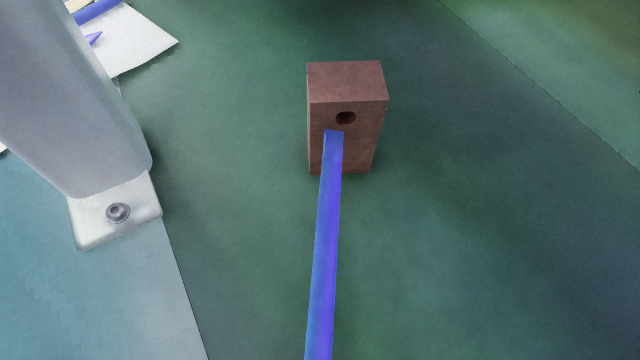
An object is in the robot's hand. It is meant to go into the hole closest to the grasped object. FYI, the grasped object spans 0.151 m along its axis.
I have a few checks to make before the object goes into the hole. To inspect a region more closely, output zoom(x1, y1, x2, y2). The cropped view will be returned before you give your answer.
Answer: zoom(290, 100, 390, 200)
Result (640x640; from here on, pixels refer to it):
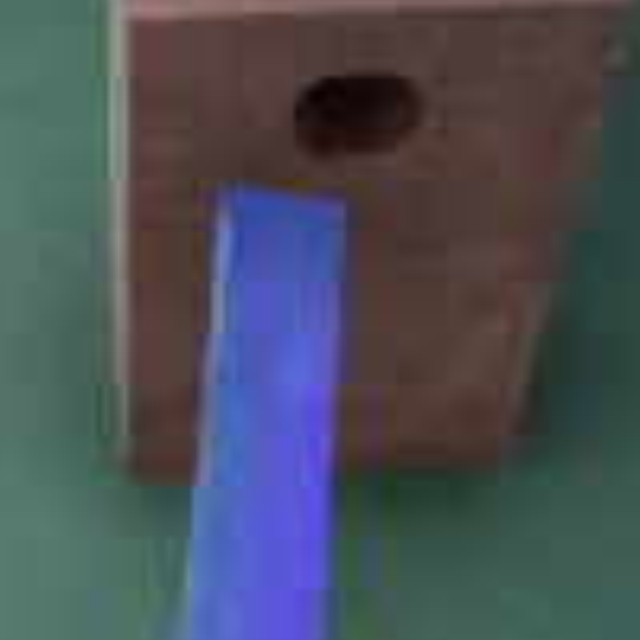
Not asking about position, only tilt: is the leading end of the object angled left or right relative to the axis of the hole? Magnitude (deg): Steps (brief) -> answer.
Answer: Leading end at (282, 196)
30 mm back along its center line: (255, 576)
If it were straight, that would be at (328, 578)
The difference has a component of 71.8 px left
At about 16.31 px/mm, that's 71.8 / 16.31 = 4.4 mm
Its rear end leans asin(4.4 / 30) = 8° that way, so its leading end points right
=> 8° right
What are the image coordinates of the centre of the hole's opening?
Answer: (356, 115)
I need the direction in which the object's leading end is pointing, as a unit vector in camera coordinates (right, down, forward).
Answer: [0.08, -0.85, 0.52]
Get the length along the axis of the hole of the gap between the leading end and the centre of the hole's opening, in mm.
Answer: 7.0
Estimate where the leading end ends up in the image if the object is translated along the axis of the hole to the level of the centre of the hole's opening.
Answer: (273, 118)
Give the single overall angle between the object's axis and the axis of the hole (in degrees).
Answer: 9
